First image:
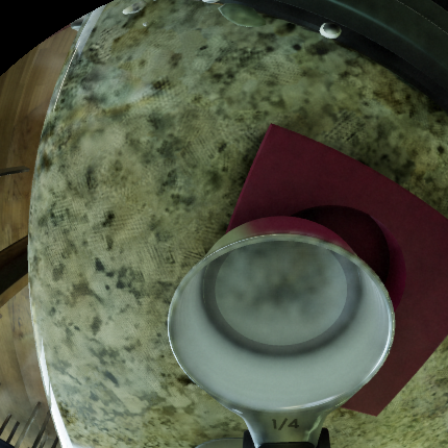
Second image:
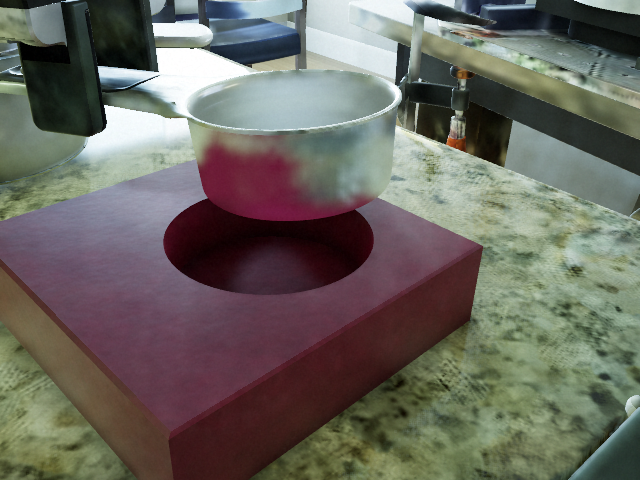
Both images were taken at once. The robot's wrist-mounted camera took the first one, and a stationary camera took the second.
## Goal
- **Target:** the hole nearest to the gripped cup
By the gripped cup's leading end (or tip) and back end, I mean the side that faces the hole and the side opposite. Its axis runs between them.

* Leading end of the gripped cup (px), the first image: (281, 294)
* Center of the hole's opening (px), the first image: (330, 285)
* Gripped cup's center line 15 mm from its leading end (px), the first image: (281, 321)
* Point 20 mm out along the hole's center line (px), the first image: (341, 313)
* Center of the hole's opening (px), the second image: (269, 233)
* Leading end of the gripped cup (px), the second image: (297, 182)
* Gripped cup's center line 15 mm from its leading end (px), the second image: (294, 133)
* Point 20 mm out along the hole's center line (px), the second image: (268, 167)
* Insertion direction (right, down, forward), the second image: [-0.03, 0.86, 0.51]
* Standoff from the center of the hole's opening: 8.0 mm
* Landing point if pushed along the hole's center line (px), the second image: (297, 207)
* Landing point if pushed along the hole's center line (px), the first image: (280, 284)

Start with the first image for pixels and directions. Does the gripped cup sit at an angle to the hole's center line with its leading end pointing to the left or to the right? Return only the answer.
Right

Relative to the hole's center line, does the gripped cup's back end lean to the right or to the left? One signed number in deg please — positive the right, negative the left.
-2

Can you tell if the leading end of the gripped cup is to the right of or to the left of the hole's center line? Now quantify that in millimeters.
17.0 mm left

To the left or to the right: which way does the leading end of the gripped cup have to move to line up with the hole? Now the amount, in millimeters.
17.0 mm right

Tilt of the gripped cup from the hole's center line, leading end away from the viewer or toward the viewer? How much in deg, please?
4° toward

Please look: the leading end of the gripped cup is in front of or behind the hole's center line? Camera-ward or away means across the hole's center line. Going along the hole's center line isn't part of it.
In front

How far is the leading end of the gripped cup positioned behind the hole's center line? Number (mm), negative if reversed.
-4.4

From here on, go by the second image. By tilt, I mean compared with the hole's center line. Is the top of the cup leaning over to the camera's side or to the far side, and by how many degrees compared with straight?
To the far side, 3 degrees.

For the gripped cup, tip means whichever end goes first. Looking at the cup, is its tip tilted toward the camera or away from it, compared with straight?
toward
